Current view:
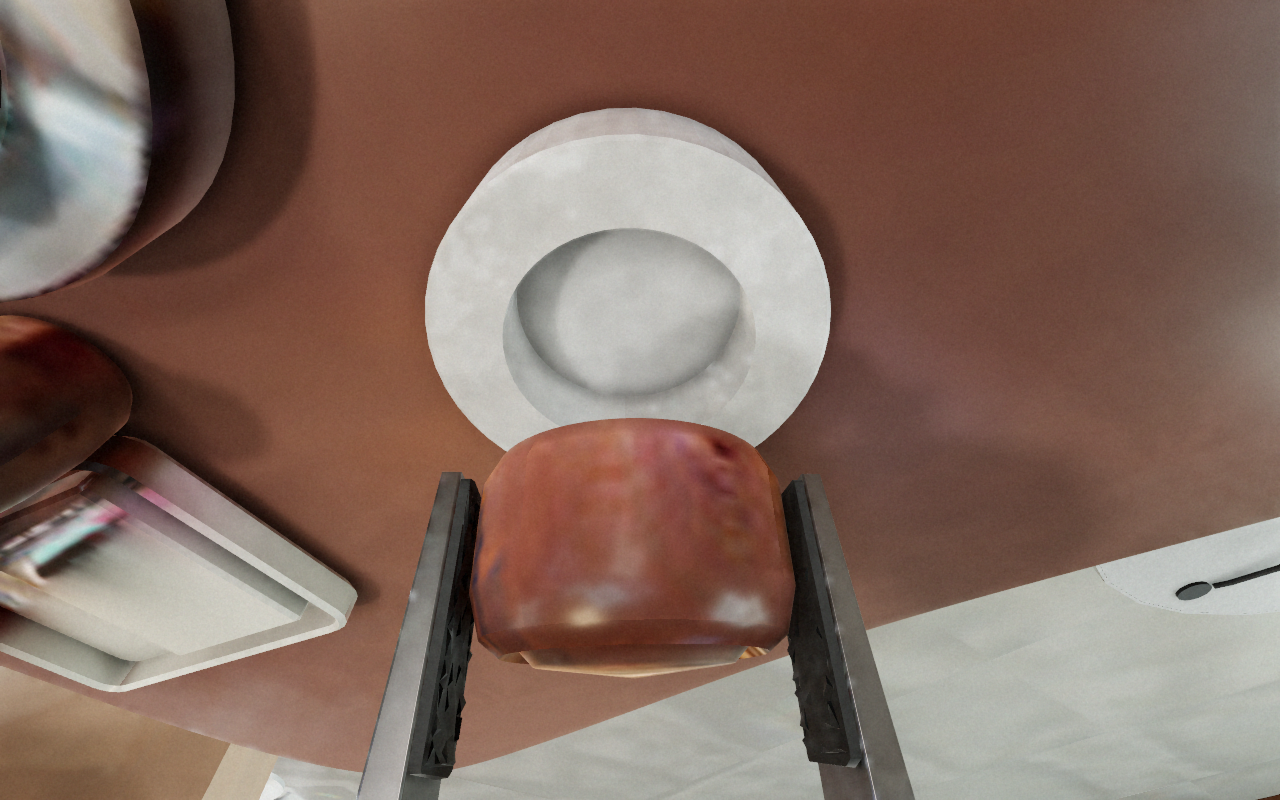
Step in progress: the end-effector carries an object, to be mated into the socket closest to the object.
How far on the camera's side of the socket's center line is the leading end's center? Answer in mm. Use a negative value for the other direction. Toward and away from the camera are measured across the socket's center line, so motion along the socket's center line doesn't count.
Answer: -9.7

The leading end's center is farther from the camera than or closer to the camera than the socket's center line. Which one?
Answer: farther

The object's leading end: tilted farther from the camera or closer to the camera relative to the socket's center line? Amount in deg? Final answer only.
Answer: 22° closer

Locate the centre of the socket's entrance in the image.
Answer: (629, 351)

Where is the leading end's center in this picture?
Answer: (631, 478)

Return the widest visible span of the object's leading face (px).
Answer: 271

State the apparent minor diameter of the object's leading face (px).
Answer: 102

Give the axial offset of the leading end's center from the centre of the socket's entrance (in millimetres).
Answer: 40.9

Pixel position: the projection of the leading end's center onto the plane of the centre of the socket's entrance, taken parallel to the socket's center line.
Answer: (629, 378)

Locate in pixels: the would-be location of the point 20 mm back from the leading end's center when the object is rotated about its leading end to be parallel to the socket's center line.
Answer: (632, 548)
